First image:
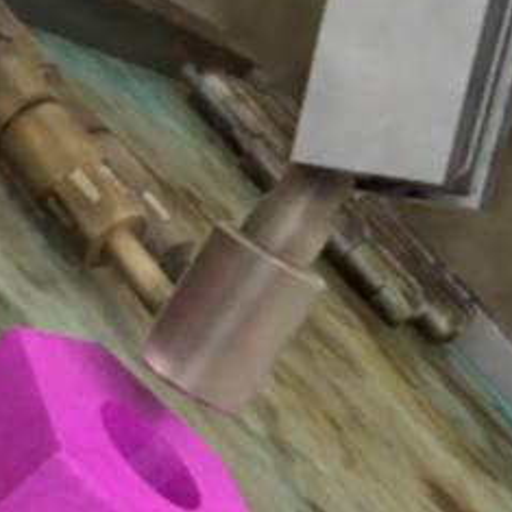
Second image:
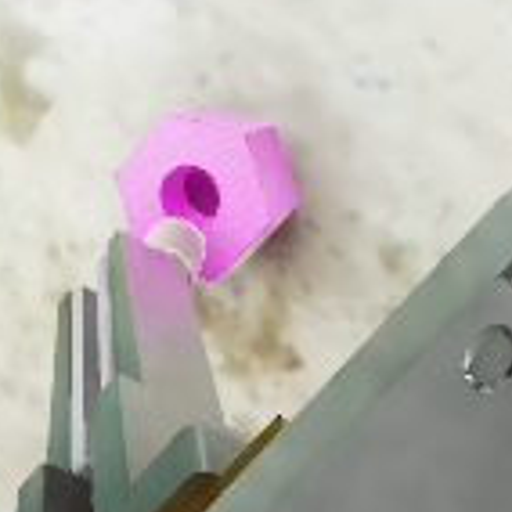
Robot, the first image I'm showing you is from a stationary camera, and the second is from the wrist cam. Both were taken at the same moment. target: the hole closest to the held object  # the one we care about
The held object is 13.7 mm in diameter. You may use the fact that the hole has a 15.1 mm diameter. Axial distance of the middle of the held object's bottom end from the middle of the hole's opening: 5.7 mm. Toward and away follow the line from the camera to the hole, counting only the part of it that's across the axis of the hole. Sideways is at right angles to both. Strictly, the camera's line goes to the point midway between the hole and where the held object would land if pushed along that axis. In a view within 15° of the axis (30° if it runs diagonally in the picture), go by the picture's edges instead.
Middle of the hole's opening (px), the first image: (150, 455)
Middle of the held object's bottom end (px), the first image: (187, 383)
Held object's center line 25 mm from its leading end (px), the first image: (312, 188)
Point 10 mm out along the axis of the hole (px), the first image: (219, 394)
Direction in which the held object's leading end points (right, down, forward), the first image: [-0.48, 0.83, 0.29]
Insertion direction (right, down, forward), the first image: [-0.66, 0.64, 0.40]
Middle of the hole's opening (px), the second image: (189, 197)
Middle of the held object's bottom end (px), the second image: (175, 245)
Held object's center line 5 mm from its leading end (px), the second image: (171, 254)
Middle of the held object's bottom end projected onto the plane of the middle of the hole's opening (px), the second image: (185, 240)
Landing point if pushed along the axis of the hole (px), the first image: (151, 416)

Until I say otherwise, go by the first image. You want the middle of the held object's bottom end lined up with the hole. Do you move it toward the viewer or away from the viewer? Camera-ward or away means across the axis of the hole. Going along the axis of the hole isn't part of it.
Toward

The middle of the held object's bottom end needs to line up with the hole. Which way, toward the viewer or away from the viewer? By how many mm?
Toward, 9.8 mm

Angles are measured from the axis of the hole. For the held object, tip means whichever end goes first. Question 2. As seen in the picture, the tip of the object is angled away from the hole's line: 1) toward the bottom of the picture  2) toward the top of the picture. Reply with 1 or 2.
1

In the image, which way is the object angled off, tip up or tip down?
Tip down
